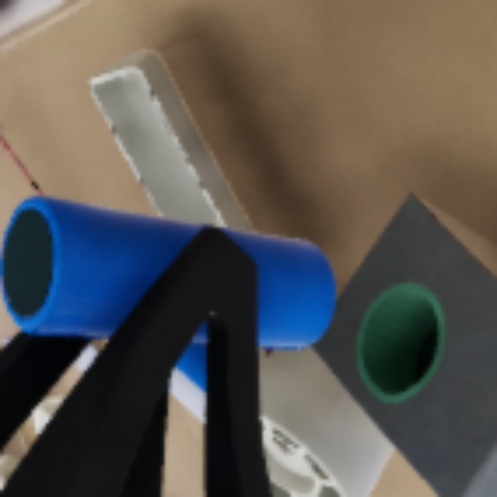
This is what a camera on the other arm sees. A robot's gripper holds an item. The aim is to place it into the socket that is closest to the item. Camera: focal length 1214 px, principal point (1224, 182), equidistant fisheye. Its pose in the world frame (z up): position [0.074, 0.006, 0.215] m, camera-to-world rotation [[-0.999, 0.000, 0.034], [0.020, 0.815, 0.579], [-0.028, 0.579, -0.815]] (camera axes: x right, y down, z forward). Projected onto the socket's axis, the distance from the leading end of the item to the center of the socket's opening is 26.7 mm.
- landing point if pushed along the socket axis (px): (377, 330)

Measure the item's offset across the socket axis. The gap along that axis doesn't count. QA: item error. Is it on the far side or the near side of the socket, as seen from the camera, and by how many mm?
Far side, 7.9 mm

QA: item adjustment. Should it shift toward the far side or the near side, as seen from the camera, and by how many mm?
Near side, 7.9 mm
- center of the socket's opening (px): (399, 342)
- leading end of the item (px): (303, 295)

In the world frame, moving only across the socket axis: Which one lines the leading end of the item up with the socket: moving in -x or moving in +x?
-x

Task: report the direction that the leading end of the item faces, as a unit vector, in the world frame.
[0.01, 0.69, -0.73]
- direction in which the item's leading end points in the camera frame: [0.02, 0.14, 0.99]

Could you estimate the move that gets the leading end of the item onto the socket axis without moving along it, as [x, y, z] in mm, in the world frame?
[-7.6, 1.4, 1.9]

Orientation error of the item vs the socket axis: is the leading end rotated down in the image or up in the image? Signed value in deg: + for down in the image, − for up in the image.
-13.0

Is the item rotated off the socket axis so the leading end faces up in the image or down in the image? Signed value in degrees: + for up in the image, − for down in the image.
13.0
